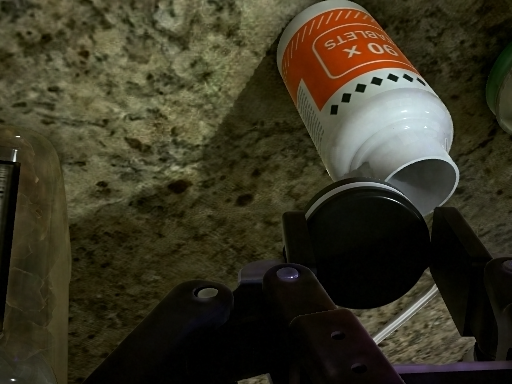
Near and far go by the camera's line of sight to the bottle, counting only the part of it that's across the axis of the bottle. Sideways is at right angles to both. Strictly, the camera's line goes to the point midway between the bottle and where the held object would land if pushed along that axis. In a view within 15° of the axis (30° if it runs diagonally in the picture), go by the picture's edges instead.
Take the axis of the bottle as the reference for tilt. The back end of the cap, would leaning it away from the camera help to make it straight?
Yes
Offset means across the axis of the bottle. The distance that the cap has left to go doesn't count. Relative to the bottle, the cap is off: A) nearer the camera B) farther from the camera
A
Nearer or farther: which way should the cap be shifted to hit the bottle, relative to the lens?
Farther
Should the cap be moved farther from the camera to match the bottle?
Yes
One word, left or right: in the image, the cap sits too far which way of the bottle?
left
